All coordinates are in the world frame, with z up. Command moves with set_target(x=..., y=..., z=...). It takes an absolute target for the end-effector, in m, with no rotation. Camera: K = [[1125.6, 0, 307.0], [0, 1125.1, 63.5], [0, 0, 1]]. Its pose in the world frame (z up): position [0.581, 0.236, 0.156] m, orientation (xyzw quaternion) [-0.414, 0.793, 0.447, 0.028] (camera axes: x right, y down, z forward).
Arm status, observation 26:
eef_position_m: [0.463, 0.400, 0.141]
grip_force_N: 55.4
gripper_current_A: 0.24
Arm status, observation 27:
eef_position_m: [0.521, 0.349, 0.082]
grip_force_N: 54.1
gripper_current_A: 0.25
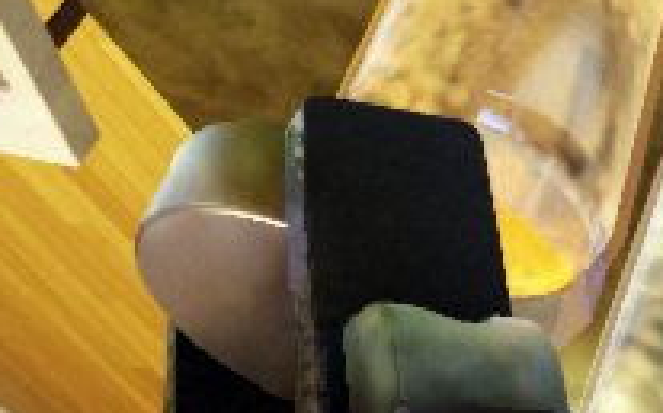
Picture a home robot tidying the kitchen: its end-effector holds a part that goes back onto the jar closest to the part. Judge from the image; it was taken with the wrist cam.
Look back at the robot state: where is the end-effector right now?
[0.521, 0.349, 0.082]

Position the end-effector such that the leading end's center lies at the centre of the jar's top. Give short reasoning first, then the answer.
Now at [0.521, 0.349, 0.082]
Move by [-0.011, -0.007, -0.004]
x: 0.521 - 0.011 = 0.510
y: 0.349 - 0.007 = 0.342
z: 0.082 - 0.004 = 0.078
Answer: set_target(x=0.510, y=0.342, z=0.078)
